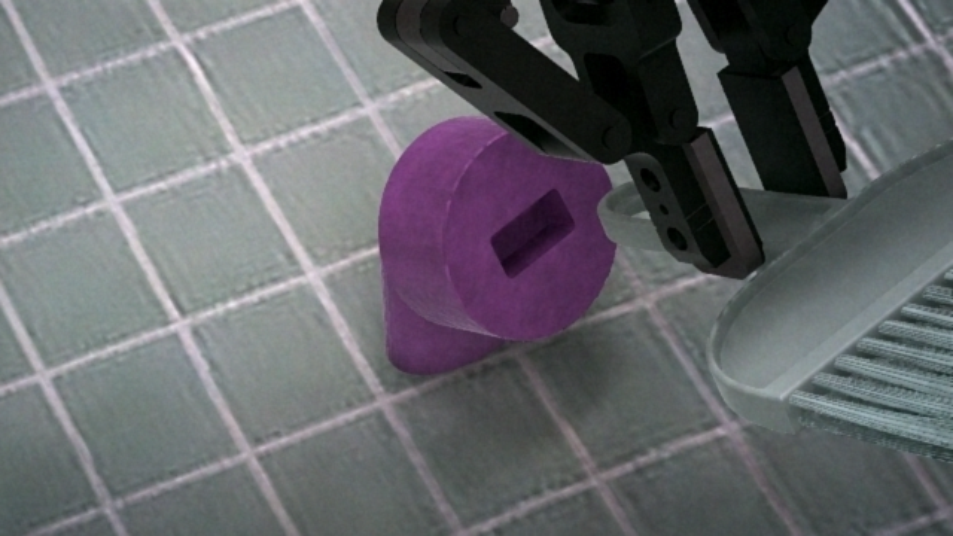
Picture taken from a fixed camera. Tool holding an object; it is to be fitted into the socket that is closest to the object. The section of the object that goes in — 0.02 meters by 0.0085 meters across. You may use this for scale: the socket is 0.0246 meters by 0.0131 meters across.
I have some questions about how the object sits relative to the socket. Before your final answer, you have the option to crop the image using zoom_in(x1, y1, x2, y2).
zoom_in(430, 0, 930, 500)
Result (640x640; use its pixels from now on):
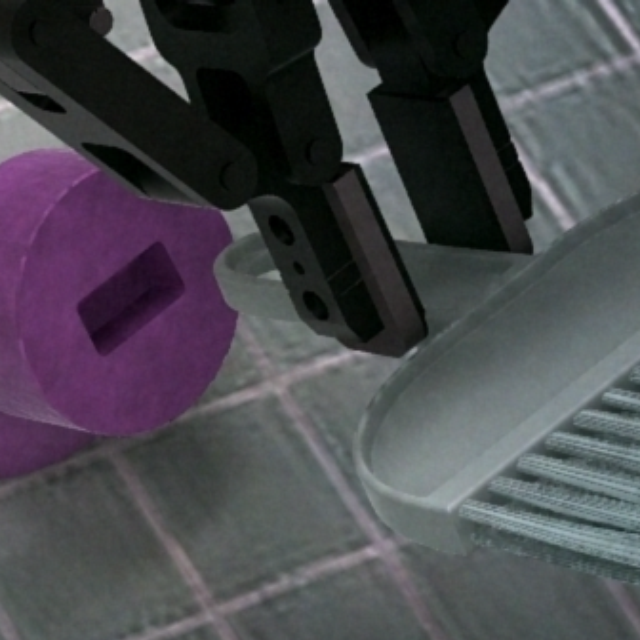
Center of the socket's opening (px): (131, 298)
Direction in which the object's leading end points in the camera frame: [-0.58, -0.12, 0.81]
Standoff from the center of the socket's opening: 34.6 mm
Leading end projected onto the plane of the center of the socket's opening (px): (127, 246)
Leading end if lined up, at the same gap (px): (237, 316)
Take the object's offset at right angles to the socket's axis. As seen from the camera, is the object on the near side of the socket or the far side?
near
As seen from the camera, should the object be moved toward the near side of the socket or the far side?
far
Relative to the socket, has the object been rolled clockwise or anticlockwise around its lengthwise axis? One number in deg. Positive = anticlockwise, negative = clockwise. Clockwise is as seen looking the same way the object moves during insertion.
-1.3
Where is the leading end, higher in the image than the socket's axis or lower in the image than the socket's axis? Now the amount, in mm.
10.0 mm higher
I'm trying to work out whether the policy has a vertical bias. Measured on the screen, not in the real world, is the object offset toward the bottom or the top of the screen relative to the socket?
Top
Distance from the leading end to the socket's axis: 10.5 mm
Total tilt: 0.5°
